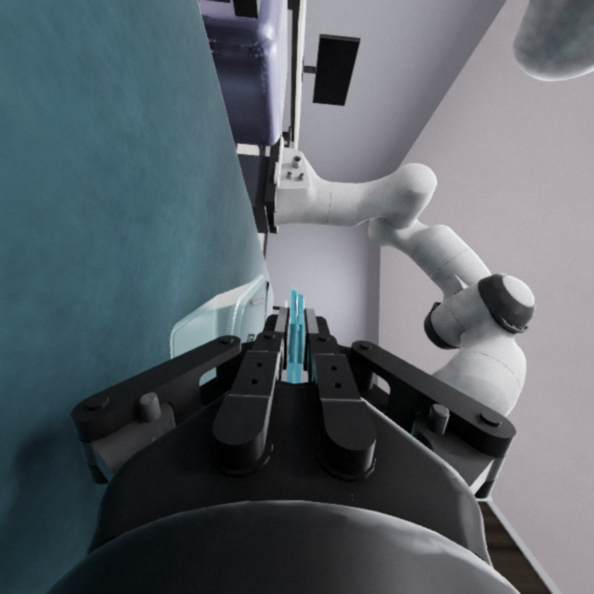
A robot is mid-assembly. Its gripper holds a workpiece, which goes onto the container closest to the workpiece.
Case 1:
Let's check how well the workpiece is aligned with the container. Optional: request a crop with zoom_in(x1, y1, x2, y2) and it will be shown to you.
zoom_in(100, 230, 450, 580)
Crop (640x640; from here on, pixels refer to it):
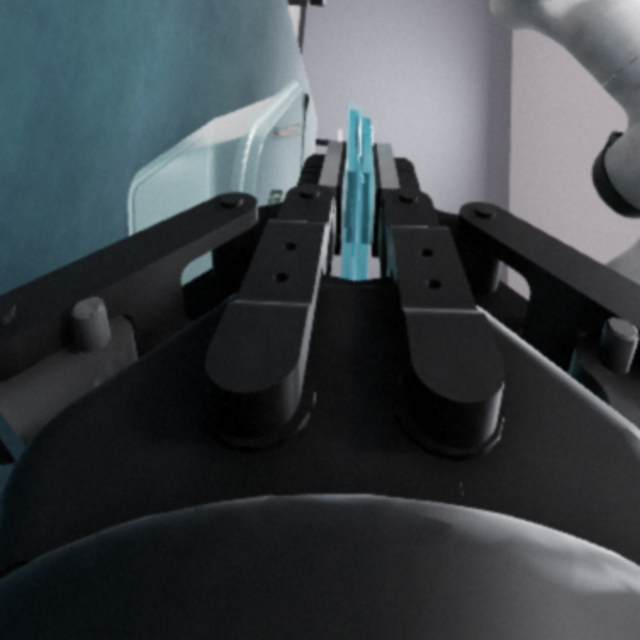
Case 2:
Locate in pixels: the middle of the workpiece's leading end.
(342, 221)
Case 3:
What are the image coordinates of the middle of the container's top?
(283, 218)
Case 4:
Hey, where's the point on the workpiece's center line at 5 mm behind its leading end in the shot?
(353, 221)
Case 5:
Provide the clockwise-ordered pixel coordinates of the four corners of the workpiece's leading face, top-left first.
(347, 94), (348, 104), (334, 464), (340, 277)
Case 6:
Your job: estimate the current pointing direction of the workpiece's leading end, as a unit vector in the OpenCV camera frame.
[-1.00, -0.04, -0.03]
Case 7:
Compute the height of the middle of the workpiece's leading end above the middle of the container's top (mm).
28.0 mm
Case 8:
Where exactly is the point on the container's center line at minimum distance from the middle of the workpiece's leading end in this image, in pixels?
(342, 222)
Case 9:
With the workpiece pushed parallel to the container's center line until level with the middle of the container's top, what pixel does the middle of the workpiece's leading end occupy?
(284, 217)
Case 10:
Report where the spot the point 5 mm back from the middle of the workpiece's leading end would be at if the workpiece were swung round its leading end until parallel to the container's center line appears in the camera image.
(353, 222)
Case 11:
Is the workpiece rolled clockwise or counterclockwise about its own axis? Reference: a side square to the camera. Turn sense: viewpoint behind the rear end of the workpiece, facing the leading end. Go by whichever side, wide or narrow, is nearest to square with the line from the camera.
counterclockwise
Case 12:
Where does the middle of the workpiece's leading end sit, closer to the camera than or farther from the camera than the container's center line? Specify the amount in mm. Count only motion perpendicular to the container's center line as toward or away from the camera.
Hard to tell from this view: somewhere between 13.0 mm closer and 13.0 mm farther. I'd look again from closer, or from another side.
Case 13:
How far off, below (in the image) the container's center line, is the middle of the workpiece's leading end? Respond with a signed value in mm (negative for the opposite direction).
-0.7
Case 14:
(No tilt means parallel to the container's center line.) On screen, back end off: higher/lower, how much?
Higher, 2°
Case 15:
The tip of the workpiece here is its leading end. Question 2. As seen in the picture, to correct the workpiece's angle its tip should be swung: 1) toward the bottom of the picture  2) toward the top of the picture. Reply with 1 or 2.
2
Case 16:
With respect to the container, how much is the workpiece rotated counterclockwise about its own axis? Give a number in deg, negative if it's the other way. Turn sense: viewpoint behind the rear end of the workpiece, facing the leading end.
-8
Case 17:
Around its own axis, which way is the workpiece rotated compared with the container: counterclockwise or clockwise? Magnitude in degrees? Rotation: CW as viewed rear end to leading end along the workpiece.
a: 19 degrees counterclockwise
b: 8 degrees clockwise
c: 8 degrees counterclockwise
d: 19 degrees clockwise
b
